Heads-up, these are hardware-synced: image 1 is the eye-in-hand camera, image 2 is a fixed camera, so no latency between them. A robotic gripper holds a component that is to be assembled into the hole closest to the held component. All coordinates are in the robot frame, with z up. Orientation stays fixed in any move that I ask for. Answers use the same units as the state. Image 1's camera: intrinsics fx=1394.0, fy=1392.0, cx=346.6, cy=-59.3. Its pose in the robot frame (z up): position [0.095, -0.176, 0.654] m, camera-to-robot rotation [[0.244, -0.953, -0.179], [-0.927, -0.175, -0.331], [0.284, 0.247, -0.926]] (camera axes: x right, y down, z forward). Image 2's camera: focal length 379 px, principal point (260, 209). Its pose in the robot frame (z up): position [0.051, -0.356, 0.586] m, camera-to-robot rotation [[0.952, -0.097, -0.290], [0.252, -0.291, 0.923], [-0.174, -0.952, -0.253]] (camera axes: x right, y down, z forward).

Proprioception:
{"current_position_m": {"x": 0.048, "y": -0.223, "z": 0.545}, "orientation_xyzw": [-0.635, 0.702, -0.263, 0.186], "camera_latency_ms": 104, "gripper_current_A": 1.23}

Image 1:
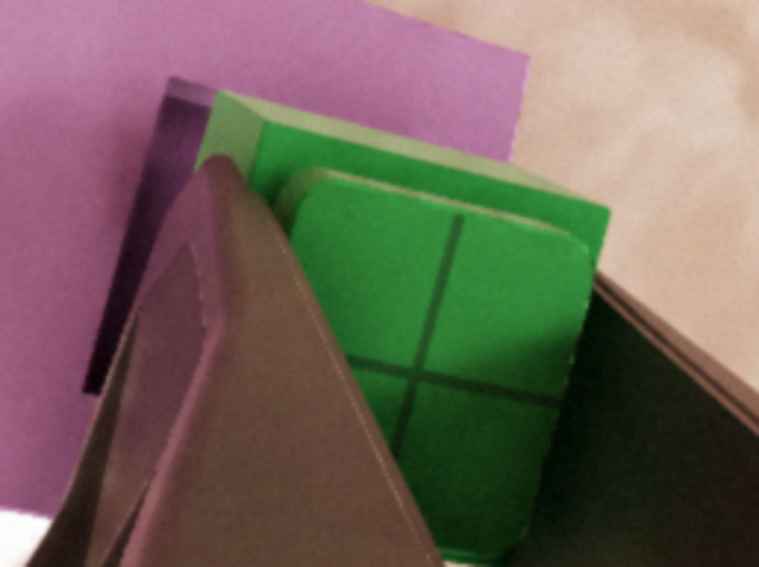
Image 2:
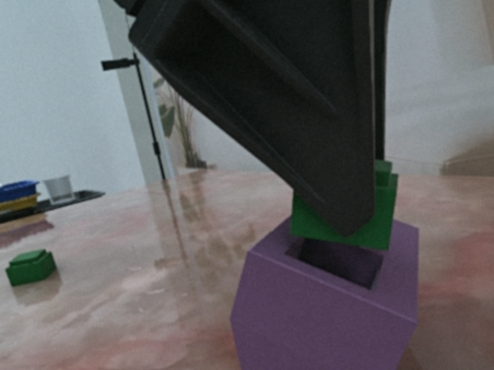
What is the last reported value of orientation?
[-0.635, 0.702, -0.263, 0.186]
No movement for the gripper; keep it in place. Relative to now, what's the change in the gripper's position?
{"x": 0.000, "y": 0.000, "z": 0.000}
